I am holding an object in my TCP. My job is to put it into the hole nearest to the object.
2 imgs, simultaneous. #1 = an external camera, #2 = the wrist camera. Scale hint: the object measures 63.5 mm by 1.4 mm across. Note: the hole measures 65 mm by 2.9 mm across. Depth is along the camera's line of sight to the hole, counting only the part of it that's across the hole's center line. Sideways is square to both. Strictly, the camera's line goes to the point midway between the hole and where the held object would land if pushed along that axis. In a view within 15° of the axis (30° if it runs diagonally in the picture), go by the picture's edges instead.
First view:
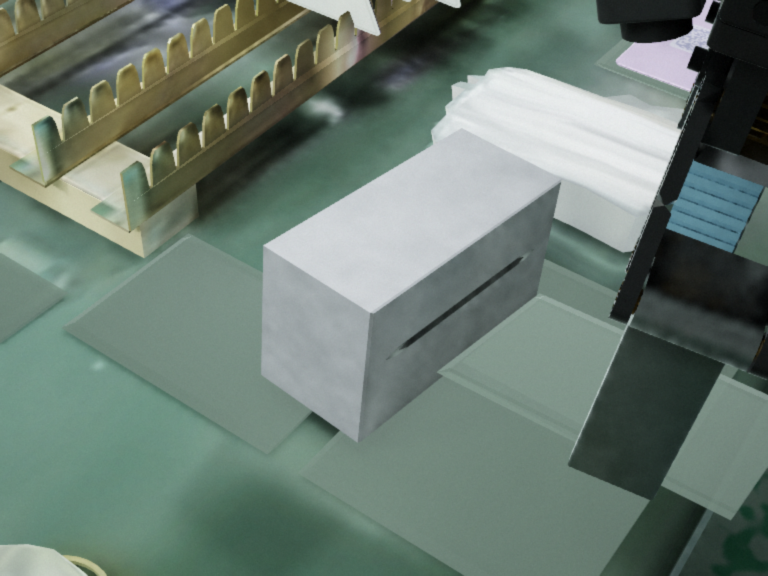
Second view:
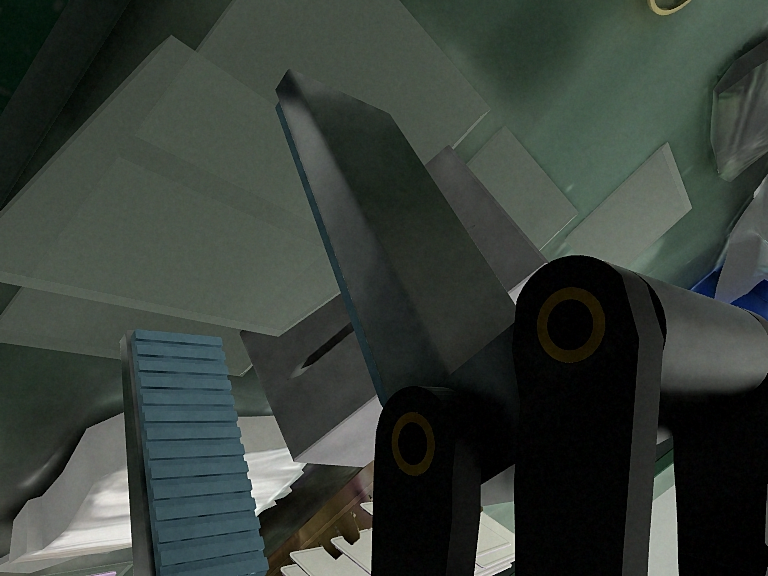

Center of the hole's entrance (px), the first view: (464, 300)
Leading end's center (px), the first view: (491, 330)
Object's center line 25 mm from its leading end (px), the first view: (561, 363)
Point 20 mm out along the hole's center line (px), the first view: (516, 331)
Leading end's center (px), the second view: (355, 282)
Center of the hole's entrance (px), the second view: (376, 306)
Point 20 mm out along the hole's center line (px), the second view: (341, 287)
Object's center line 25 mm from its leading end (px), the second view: (301, 262)
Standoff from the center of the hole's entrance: 12.4 mm
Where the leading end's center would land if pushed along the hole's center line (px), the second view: (376, 294)
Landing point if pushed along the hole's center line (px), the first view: (460, 311)
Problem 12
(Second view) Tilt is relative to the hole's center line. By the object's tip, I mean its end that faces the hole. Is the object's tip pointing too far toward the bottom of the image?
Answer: No
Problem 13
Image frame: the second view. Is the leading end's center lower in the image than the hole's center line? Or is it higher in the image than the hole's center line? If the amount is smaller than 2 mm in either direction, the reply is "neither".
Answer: Higher
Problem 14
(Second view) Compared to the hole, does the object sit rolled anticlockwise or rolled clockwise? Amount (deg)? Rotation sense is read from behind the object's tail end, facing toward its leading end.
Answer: 8° clockwise
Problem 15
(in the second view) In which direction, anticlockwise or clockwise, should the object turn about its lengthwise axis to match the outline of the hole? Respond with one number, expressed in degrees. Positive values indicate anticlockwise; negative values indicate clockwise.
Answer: +8
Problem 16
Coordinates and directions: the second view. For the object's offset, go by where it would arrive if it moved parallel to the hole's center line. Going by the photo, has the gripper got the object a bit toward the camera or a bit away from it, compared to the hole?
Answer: A bit away from the camera, 2.3 mm.
